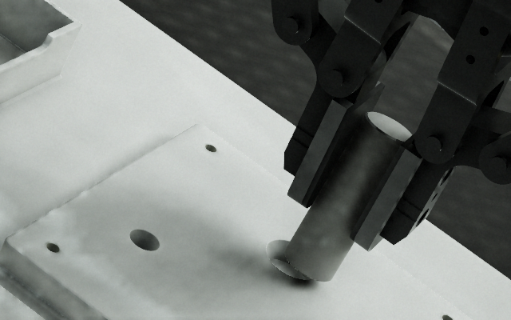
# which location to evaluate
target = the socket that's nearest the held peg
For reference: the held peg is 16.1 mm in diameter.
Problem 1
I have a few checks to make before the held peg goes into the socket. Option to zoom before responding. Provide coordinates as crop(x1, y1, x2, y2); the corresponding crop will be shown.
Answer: crop(160, 60, 420, 320)
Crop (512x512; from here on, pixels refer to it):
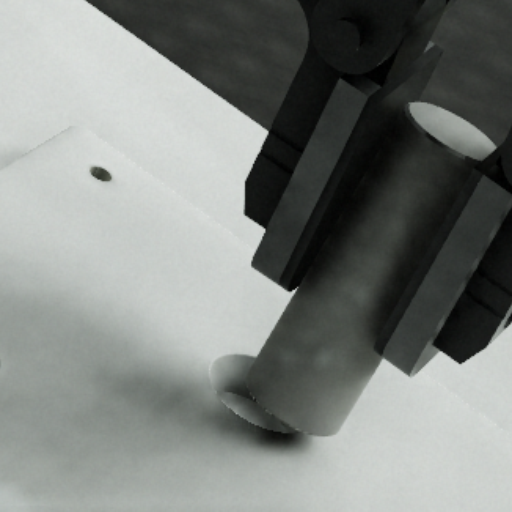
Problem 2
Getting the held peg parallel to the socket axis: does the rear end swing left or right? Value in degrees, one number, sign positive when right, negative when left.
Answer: -1.2
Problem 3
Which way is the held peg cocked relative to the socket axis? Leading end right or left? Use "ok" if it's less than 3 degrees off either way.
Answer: ok
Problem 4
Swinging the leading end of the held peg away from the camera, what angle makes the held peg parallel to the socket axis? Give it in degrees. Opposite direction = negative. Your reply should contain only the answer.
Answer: 10.0
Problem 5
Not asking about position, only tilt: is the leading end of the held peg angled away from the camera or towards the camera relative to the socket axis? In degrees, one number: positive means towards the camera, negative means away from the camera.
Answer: 10.0
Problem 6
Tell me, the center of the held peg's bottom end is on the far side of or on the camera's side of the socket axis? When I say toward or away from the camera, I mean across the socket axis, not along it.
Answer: Camera's side
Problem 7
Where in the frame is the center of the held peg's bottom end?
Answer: (291, 405)
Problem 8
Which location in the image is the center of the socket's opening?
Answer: (262, 392)
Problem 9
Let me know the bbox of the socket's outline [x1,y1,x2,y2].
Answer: [210, 353, 314, 431]
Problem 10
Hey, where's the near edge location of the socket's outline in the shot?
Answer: (246, 419)
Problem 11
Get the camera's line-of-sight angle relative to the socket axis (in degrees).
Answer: 58.0 degrees
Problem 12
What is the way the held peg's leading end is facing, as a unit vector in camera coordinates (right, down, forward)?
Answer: [-0.47, 0.81, 0.34]
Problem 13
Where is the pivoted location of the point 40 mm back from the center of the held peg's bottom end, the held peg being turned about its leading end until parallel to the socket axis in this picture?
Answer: (409, 198)
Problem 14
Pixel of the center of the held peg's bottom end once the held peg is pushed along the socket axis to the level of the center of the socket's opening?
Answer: (280, 424)
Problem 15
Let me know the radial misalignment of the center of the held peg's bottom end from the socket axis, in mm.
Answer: 7.0 mm
